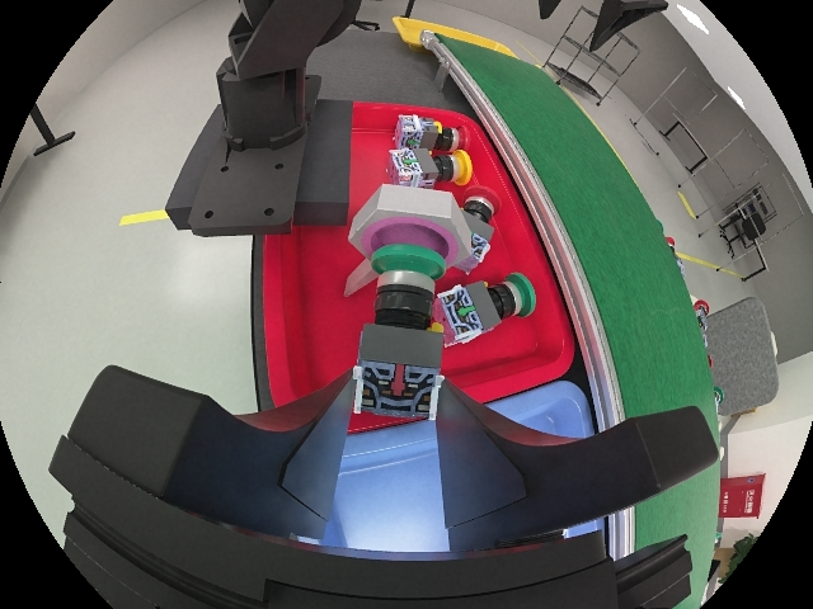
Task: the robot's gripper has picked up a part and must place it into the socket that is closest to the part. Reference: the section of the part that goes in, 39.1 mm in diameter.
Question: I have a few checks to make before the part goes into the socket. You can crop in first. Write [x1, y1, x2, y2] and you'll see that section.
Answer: [270, 180, 540, 450]
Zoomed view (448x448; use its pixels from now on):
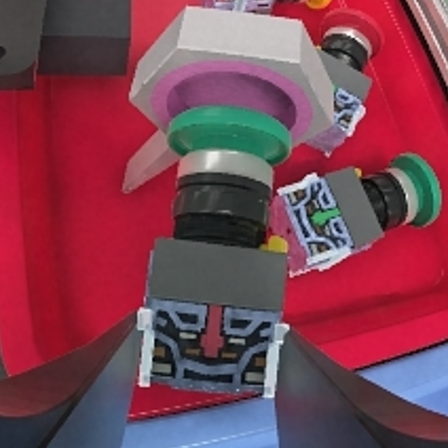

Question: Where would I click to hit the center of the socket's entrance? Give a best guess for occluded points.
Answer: (231, 112)

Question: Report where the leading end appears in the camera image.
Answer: (230, 126)

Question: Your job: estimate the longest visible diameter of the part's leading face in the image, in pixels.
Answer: 111 px

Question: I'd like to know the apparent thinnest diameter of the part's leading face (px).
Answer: 45 px

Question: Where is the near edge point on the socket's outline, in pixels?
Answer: (236, 72)

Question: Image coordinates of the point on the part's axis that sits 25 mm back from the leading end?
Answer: (222, 201)

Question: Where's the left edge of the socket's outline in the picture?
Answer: (166, 105)

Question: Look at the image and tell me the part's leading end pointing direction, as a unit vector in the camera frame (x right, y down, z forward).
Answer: [0.10, -0.96, 0.25]

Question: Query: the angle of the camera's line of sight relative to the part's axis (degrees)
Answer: 66°

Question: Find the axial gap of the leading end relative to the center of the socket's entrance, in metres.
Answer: 0.003 m

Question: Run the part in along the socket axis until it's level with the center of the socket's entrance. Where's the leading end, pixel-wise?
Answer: (231, 118)

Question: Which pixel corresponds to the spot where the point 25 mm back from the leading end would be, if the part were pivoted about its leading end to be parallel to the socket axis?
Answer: (222, 197)

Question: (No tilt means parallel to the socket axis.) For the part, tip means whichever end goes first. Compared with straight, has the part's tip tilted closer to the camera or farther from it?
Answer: Closer to the camera.

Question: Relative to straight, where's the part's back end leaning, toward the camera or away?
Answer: It's leaning away from the camera.

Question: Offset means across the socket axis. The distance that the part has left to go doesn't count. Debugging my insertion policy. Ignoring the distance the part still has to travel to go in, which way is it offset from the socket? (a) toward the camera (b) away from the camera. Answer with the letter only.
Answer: b
